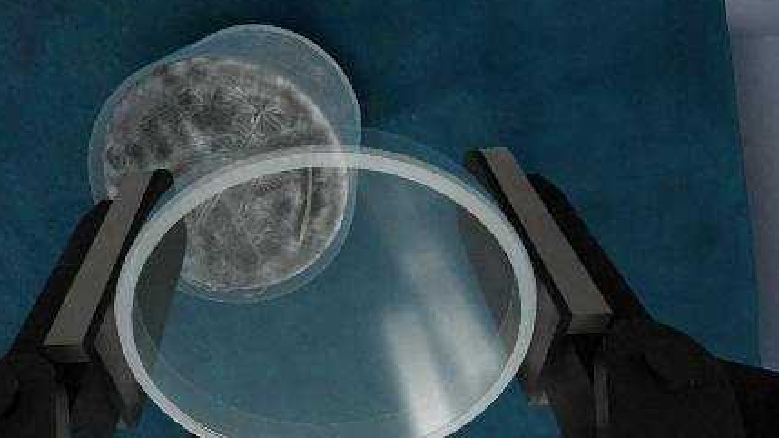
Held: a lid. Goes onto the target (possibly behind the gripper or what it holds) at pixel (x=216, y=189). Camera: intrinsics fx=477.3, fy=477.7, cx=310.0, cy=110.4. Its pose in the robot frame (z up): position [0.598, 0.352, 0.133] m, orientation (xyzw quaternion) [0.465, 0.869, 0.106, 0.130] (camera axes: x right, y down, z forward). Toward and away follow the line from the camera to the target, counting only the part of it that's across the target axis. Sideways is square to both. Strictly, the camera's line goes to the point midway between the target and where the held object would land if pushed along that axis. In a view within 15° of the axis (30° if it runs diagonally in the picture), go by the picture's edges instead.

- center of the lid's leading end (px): [324, 298]
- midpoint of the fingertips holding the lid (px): [319, 201]
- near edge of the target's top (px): [260, 62]
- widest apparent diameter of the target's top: 278 px
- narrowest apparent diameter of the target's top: 239 px
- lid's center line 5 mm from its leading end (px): [326, 324]
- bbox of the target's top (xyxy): [85, 53, 354, 304]
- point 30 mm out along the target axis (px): [154, 282]
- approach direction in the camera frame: [0.13, -0.31, 0.94]
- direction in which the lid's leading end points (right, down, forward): [-0.01, -0.39, 0.92]
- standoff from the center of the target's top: 25 mm
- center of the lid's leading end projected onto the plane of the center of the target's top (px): [336, 215]
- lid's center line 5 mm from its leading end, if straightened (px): [321, 321]
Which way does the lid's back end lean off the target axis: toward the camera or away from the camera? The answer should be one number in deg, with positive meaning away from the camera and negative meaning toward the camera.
2
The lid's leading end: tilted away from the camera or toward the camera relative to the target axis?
toward
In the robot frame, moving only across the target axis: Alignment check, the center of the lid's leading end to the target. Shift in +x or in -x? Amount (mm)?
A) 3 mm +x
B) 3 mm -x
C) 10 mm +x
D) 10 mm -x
C
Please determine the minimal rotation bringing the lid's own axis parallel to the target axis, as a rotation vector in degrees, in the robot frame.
[9, 0, 0]
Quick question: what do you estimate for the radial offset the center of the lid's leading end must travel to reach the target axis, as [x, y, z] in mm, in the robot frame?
[10.0, -23.5, 0.0]
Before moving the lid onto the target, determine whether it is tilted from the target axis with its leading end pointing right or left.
left
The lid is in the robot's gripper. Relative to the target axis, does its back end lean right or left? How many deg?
right, 9 degrees
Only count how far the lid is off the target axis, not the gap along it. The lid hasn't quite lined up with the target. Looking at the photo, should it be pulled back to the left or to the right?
It should be pulled back to the left.
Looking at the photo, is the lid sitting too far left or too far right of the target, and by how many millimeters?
Too far right, 25 mm
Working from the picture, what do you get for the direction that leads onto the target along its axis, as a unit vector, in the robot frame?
[0.00, 0.00, -1.00]
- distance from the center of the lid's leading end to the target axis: 26 mm
